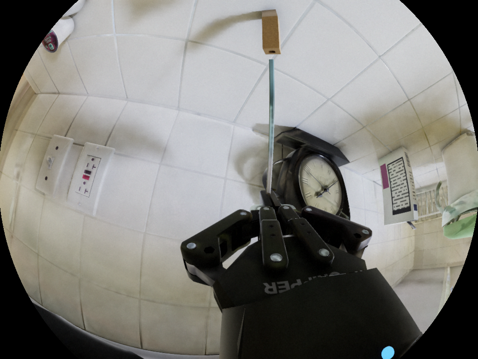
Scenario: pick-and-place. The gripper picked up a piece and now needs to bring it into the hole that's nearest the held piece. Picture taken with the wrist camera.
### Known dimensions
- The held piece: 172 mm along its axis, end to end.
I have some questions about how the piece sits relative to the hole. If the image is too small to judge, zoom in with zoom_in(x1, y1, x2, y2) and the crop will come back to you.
zoom_in(210, 20, 310, 120)
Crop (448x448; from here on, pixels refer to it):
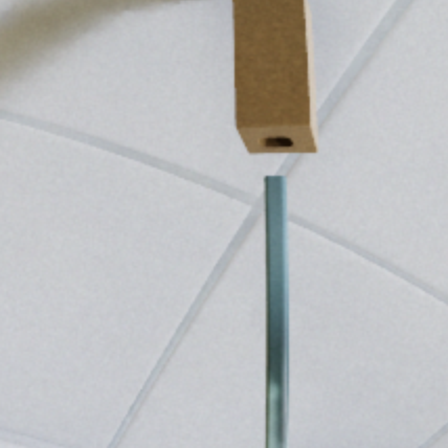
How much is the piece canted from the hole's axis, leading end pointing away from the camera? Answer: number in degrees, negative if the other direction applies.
-1
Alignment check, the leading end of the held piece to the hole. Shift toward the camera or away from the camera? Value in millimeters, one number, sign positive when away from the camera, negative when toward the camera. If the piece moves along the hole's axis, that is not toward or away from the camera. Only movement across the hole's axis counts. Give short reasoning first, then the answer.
Leading end at [275, 178], hole at [275, 142]
Gap along the axis ≈ 9.4 mm
Pushed straight in, it lands at [274, 138]
Its miss has a component of 3.8 px toward the camera
Scale that way ≈ 2.0 px/mm
Offset = 3.8 / 2.0 = 1.9 mm
Answer: 1.9
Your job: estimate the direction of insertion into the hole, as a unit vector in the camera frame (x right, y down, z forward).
[0.02, -0.95, -0.32]
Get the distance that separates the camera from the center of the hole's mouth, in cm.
16.5 cm
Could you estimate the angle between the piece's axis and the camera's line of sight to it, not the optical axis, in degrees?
68°
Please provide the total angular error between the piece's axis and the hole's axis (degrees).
1°
